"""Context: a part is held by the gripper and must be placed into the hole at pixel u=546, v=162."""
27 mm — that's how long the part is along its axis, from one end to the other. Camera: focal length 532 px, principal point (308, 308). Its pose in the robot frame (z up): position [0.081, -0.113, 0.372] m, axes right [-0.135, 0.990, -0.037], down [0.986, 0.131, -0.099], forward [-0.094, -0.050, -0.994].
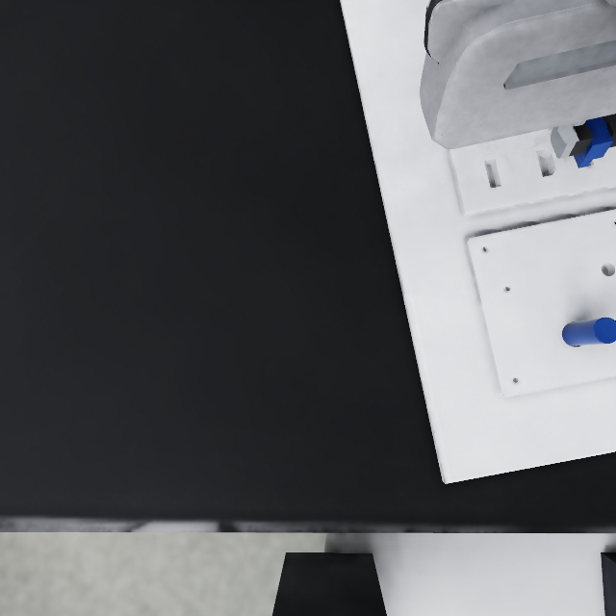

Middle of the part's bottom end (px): (580, 155)
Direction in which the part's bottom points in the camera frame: [0.14, 0.32, 0.94]
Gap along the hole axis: 34.9 mm
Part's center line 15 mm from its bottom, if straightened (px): (592, 145)
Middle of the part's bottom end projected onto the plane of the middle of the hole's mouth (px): (556, 175)
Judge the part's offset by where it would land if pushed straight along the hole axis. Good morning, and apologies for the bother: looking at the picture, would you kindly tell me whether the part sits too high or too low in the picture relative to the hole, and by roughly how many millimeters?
Too low, by 9.1 mm
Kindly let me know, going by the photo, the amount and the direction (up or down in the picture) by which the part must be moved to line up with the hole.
Up, 9.1 mm
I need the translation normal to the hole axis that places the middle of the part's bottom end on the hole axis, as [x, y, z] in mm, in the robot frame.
[-8.2, -7.2, 0.0]
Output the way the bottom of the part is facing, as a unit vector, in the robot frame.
[0.21, 0.14, -0.97]
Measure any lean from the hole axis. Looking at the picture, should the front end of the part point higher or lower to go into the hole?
higher
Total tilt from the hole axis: 14 degrees
